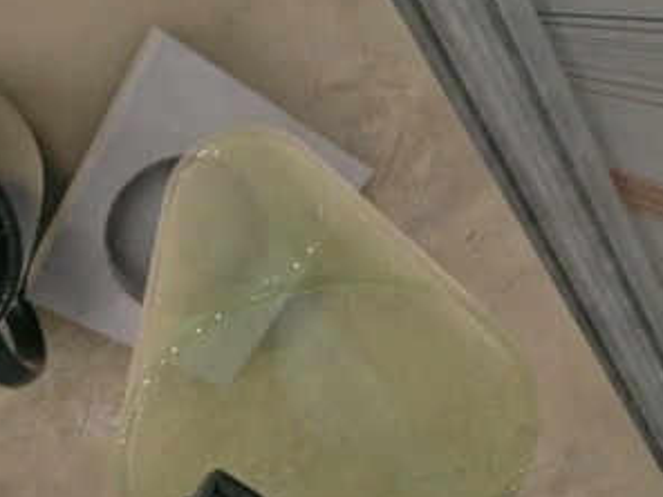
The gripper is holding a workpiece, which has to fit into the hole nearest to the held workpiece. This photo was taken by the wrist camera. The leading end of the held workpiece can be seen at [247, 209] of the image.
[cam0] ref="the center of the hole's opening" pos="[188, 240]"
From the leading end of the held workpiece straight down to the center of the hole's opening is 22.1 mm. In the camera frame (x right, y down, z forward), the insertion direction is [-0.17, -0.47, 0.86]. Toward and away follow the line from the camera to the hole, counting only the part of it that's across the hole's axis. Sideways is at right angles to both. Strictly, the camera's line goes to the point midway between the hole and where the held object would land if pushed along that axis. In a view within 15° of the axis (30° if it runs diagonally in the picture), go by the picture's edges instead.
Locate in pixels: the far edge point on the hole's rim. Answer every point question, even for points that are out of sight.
[228, 304]
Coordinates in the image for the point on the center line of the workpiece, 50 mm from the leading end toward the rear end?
[266, 267]
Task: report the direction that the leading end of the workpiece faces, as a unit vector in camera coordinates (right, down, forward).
[-0.07, -0.54, 0.84]
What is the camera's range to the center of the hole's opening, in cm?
27.7 cm
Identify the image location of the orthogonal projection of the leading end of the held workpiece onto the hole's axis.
[197, 259]
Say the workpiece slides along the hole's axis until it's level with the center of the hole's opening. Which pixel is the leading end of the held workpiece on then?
[235, 194]
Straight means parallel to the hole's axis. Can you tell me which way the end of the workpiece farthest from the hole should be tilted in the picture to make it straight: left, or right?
Right
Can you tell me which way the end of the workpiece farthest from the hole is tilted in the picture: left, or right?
Left
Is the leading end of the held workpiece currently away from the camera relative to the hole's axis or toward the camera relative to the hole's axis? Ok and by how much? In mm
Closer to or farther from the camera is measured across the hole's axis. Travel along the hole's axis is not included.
Toward, 6.3 mm
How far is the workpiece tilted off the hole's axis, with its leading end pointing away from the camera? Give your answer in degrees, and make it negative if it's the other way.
-1
